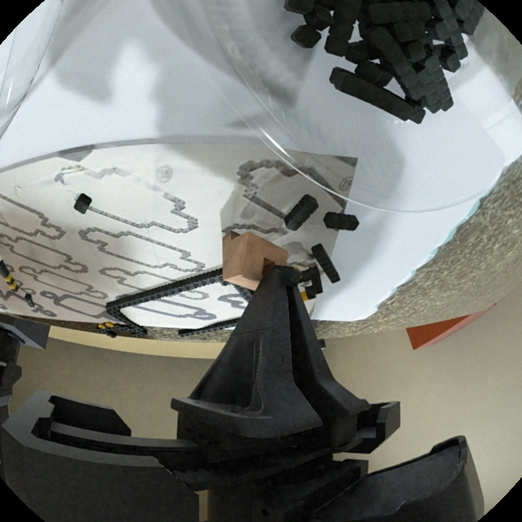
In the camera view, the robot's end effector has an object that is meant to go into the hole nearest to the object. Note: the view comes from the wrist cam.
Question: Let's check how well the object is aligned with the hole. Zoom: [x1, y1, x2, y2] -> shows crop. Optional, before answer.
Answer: [220, 220, 320, 320]
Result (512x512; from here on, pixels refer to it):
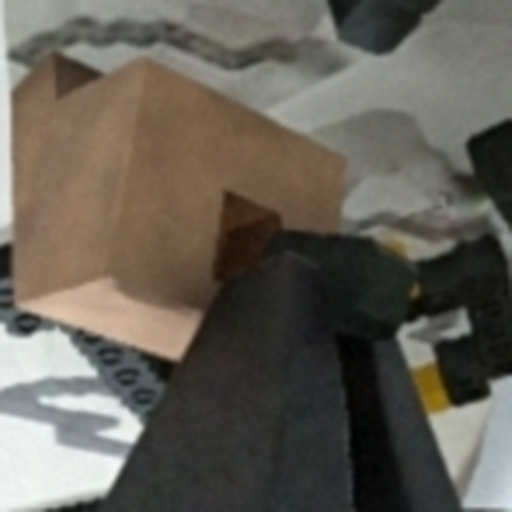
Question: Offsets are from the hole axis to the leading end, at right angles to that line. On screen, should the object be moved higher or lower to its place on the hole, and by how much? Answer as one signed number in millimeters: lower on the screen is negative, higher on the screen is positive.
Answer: +4 mm
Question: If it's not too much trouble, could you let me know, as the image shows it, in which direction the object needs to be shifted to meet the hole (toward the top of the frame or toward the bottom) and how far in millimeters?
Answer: Toward the top of the frame, 4 mm
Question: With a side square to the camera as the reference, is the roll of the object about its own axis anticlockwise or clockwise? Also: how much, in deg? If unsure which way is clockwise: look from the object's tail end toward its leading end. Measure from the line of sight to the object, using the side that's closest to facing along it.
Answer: 15° clockwise
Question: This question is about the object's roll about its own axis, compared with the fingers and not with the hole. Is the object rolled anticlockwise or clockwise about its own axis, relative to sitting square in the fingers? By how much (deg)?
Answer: 1° clockwise
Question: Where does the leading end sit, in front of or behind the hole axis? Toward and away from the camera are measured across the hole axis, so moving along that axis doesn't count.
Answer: Behind
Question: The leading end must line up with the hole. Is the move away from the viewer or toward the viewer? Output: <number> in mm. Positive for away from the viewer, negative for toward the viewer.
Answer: -1
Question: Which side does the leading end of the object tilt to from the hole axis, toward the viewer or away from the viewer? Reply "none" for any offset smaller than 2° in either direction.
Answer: Away
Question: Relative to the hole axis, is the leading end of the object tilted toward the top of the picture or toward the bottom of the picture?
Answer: Up
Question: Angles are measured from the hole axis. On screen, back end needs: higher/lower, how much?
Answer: Higher, 14°
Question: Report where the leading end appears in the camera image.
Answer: (282, 278)
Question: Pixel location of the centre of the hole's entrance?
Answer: (251, 247)
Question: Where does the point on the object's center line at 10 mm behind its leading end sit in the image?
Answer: (349, 287)
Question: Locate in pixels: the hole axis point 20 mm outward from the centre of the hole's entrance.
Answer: (390, 206)
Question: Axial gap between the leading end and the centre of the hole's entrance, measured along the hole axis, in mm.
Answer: 2 mm
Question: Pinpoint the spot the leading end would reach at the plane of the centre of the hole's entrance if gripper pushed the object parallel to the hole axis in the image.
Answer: (267, 282)
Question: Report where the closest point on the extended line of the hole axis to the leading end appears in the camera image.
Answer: (265, 243)
